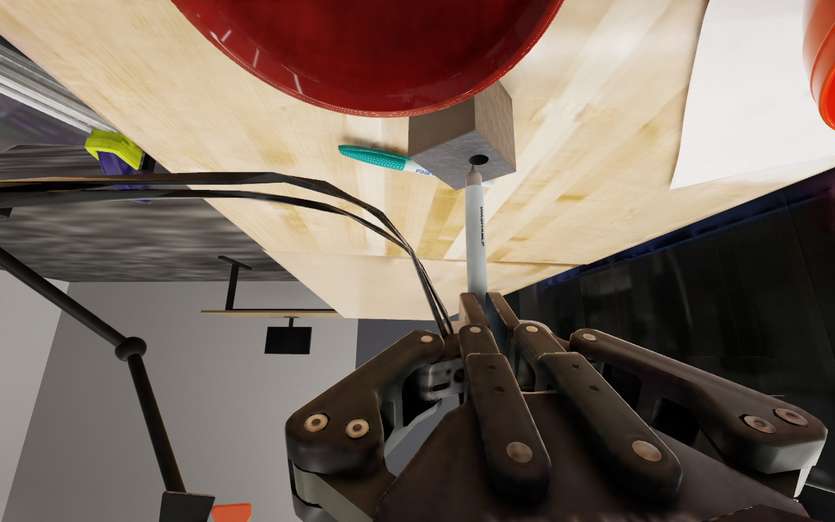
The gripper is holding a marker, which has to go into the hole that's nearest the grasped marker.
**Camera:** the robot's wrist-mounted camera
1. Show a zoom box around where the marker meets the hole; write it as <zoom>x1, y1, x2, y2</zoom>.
<zoom>430, 140, 530, 240</zoom>
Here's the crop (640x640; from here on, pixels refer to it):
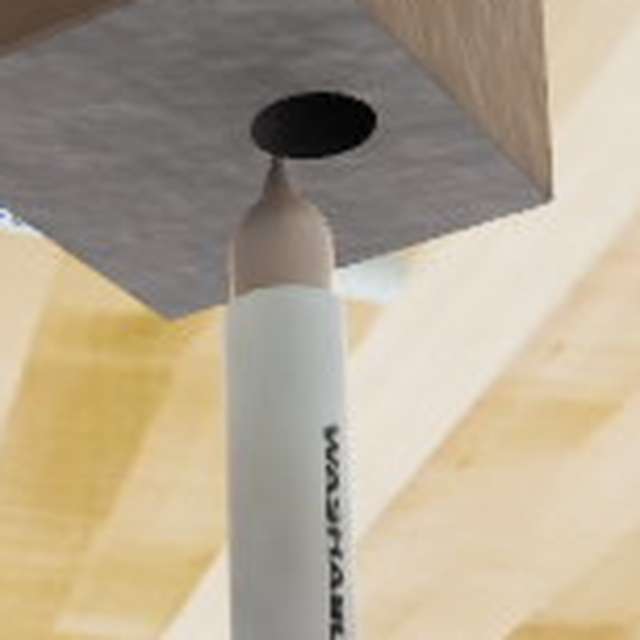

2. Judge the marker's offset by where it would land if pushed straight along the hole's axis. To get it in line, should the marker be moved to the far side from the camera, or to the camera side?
To the far side from the camera, 2.0 mm.

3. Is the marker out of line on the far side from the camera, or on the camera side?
On the camera side, 2.0 mm.

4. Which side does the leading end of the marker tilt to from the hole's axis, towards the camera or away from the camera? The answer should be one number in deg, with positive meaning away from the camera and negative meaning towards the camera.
-1

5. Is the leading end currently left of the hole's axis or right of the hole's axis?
left

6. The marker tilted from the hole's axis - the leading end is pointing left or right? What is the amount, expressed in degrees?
0 degrees

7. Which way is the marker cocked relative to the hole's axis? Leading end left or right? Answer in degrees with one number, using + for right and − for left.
0

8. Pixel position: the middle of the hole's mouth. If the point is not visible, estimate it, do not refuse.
(313, 126)

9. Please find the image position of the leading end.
(277, 157)

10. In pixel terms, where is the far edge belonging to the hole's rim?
(313, 159)

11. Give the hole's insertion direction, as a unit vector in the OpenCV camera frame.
[0.02, -0.97, 0.25]

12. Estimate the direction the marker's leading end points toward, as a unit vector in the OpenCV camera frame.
[0.01, -0.97, 0.23]

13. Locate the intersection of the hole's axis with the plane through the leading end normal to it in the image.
(314, 167)

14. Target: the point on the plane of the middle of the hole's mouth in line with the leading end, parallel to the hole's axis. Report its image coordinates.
(275, 117)
